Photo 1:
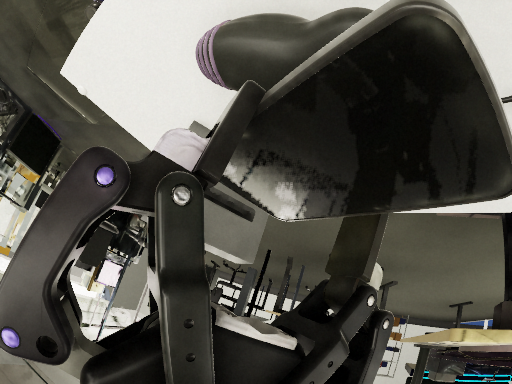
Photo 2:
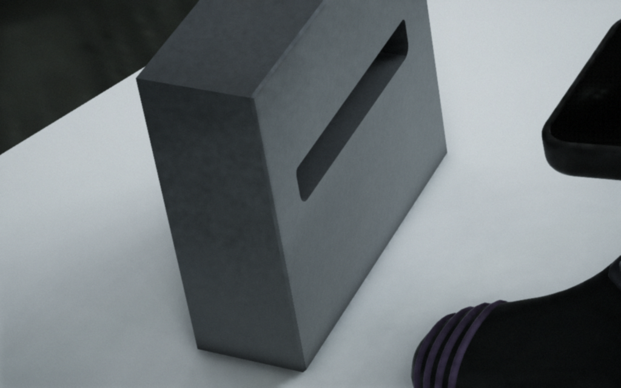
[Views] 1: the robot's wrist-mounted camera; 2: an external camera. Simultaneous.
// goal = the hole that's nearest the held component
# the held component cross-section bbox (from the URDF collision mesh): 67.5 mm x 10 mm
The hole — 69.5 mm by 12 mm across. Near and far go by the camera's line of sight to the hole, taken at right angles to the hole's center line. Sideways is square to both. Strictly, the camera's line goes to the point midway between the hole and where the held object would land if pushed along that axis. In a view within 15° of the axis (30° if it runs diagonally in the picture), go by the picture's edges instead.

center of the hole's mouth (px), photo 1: [220, 198]
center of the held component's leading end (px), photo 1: [242, 188]
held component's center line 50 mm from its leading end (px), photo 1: [292, 172]
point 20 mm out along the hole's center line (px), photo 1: [231, 193]
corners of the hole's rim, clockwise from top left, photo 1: [187, 172], [256, 210], [252, 222], [180, 185]
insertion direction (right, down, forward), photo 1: [-0.52, 0.21, 0.83]
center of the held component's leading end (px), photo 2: [579, 88]
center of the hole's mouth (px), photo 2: [354, 109]
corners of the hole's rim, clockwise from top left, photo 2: [404, 17], [409, 52], [302, 206], [295, 170]
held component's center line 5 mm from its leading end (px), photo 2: [597, 89]
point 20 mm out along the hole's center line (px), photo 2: [423, 120]
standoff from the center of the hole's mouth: 61 mm
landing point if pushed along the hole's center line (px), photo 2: [363, 54]
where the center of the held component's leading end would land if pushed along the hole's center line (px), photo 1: [205, 205]
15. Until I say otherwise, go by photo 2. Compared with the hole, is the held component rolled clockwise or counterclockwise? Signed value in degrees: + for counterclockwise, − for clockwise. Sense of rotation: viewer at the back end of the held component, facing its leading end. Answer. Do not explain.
-4
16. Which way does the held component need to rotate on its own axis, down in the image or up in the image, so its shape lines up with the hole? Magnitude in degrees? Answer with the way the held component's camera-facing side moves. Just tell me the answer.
down, 4 degrees
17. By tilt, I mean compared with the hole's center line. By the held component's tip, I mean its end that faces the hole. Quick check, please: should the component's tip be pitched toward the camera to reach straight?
Yes
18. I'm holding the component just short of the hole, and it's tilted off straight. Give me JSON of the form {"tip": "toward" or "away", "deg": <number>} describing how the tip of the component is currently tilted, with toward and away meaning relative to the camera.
{"tip": "away", "deg": 3}
